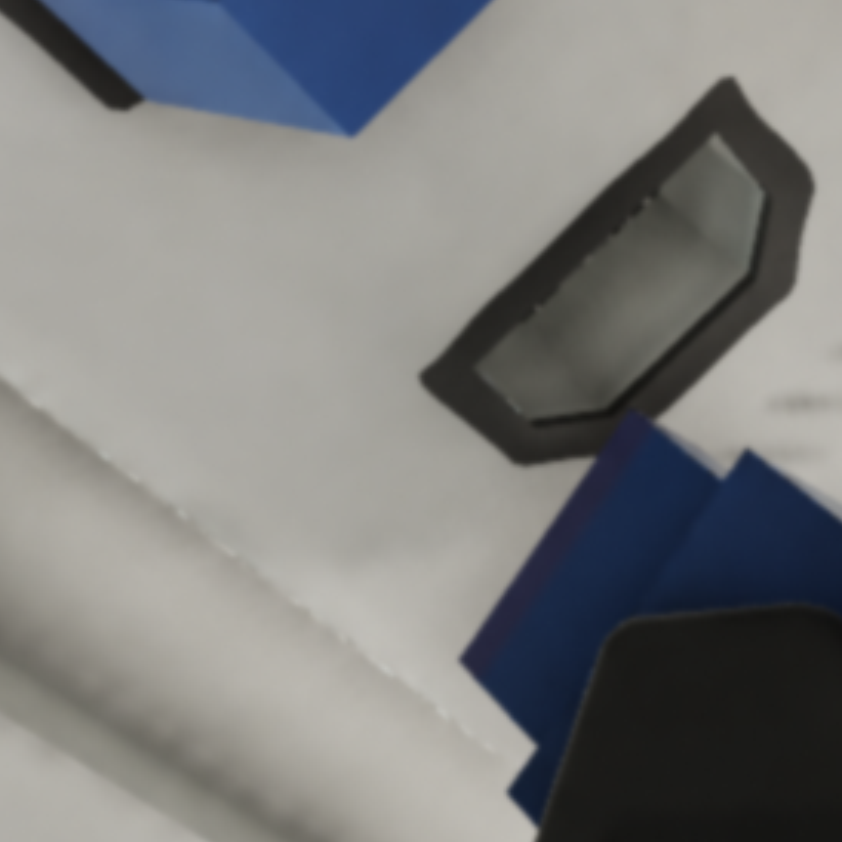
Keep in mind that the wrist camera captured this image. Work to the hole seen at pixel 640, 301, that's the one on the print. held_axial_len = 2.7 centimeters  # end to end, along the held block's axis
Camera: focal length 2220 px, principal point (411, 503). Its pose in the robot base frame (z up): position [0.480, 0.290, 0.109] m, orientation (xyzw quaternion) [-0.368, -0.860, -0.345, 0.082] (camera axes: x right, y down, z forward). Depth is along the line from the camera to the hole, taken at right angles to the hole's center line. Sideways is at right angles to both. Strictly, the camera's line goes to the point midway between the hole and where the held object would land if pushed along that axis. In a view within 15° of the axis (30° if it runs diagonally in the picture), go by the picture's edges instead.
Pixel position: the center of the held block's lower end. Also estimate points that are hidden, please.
(590, 559)
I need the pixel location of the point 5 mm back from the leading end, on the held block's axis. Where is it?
(639, 605)
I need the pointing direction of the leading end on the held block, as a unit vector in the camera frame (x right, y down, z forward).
[-0.46, -0.46, 0.75]
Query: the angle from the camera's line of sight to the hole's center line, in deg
41
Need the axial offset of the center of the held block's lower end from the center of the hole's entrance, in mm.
8.7
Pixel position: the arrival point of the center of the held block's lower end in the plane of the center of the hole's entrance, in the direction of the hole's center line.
(521, 475)
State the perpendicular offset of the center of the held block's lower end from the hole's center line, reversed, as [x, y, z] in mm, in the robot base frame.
[-11.7, -3.3, 0.0]
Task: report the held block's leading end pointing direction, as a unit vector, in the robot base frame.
[0.10, 0.00, -1.00]
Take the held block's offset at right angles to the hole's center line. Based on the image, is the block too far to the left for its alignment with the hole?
Yes
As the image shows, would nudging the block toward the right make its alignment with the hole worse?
No
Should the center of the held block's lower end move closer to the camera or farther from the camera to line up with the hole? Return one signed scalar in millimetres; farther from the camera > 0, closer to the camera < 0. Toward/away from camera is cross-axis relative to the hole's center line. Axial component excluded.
-3.7
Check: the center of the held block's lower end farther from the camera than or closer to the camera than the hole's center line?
Farther
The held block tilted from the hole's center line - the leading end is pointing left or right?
Left
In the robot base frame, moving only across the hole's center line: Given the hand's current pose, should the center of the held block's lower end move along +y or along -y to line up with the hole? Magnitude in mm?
3.3 mm -y
